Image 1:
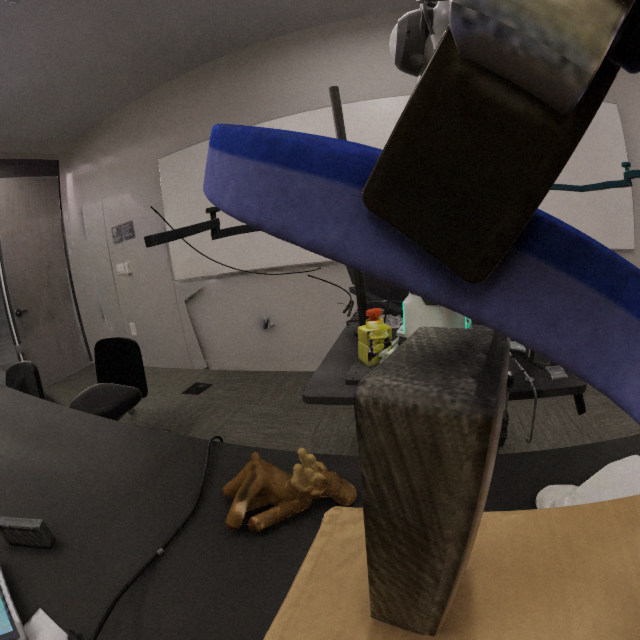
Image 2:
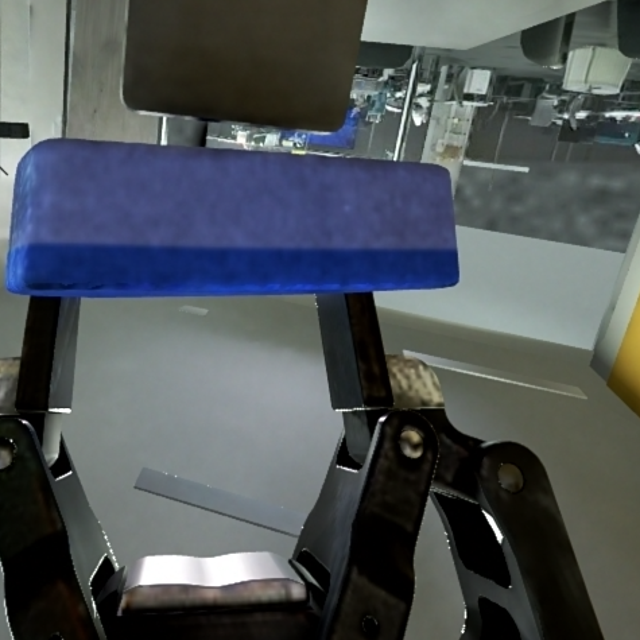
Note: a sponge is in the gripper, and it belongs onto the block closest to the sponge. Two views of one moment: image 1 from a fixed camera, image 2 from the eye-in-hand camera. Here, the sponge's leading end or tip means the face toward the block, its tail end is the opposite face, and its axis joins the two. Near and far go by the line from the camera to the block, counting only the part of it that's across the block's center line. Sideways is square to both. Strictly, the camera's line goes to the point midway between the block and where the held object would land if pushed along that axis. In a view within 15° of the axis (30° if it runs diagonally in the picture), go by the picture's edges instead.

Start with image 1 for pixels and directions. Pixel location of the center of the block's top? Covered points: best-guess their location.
[447, 351]
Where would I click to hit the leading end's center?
[444, 256]
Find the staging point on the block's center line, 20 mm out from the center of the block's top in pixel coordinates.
[445, 276]
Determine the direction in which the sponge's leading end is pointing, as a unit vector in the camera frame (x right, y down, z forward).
[-0.22, 0.82, 0.53]
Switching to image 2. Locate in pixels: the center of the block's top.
[225, 121]
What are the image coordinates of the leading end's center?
[205, 215]
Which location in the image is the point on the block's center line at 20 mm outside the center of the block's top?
[215, 199]
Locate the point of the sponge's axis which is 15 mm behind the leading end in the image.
[205, 273]
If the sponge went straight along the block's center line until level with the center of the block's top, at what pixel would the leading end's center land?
[217, 120]
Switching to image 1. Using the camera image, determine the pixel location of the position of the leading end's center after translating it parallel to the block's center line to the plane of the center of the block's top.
[447, 348]
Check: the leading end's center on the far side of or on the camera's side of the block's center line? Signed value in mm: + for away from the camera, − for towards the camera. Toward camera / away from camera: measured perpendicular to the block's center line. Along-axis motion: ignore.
2
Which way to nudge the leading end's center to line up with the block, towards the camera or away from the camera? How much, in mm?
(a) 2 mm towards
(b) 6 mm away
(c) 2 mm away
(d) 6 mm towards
a
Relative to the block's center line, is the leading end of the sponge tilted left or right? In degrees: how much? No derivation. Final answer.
25° left
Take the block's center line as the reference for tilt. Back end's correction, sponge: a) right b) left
b
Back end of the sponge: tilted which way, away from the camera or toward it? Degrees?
Toward the camera, 10°
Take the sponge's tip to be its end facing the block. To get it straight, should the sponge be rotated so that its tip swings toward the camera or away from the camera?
Toward the camera
